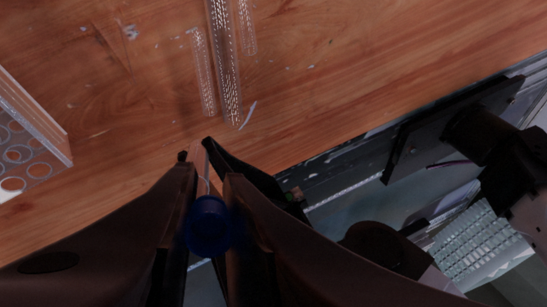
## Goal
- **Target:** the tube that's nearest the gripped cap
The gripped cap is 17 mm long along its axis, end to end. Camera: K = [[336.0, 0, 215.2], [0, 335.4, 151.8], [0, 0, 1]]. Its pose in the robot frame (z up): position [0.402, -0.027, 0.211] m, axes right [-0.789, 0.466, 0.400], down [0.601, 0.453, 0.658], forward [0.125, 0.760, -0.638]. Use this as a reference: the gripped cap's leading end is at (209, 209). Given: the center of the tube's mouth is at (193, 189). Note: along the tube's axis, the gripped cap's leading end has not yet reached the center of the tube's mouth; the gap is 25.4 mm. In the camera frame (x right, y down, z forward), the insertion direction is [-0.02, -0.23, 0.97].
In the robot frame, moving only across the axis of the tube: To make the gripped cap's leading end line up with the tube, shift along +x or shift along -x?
+x
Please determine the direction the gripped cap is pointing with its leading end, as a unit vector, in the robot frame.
[-0.01, 0.62, -0.78]
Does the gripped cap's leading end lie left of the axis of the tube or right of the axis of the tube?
right
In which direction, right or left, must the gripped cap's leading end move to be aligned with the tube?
left
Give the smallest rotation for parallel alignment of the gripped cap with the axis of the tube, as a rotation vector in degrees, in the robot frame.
[1, 0, 0]
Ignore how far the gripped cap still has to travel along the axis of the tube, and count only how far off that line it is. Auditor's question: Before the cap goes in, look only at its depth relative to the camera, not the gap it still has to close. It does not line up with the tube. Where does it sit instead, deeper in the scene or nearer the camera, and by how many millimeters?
Nearer the camera, 3.0 mm
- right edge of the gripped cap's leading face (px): (227, 210)
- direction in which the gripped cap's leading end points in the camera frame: [-0.02, -0.24, 0.97]
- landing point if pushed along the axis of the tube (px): (209, 183)
